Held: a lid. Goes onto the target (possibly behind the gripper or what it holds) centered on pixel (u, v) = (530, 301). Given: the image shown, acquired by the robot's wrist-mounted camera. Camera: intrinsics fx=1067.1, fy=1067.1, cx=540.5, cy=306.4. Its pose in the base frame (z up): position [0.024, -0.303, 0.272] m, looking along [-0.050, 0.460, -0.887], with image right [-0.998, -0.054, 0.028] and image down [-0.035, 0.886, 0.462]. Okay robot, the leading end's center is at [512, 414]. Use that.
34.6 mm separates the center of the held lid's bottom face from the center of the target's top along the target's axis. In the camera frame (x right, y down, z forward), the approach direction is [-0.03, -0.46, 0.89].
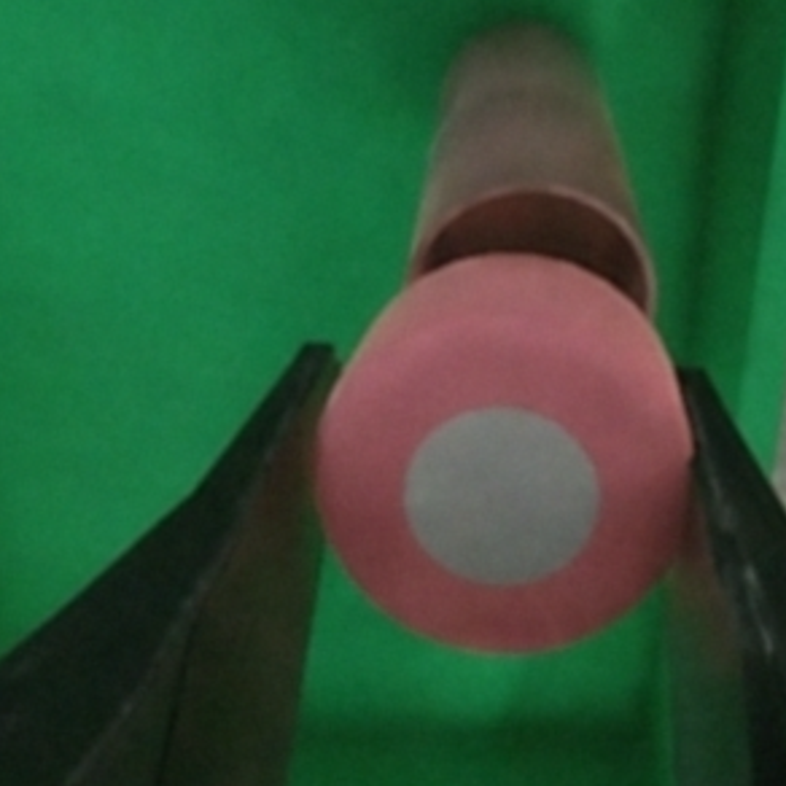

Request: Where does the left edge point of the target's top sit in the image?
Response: [403, 304]
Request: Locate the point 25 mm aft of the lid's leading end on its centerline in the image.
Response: [501, 498]
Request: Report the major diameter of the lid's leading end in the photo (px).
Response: 329 px
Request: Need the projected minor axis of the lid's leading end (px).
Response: 305 px
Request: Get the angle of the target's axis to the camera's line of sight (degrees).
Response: 27°
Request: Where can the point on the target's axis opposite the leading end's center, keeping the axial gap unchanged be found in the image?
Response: [536, 418]
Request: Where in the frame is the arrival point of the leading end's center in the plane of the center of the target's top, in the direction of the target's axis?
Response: [511, 297]
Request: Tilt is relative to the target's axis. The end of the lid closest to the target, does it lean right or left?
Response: It leans right.
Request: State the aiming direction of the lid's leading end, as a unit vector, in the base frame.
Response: [-0.06, 0.19, -0.98]
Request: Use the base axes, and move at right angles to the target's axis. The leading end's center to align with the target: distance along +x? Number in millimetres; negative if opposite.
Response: -3.2
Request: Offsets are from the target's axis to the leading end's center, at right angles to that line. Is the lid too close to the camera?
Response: Yes.
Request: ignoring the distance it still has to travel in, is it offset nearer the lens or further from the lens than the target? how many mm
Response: nearer the lens, 0.8 mm
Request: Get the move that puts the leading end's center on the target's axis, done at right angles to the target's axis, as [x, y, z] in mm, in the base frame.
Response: [-3.2, 0.6, 0.0]
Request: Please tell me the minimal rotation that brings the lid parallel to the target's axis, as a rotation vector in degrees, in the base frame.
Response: [-11, -4, 0]
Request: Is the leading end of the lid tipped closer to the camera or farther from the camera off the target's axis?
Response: Farther
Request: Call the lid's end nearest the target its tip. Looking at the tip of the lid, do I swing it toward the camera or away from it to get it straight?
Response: Toward
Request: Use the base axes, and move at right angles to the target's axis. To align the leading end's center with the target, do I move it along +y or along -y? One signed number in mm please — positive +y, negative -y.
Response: 0.6
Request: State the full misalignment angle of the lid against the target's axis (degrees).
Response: 12°
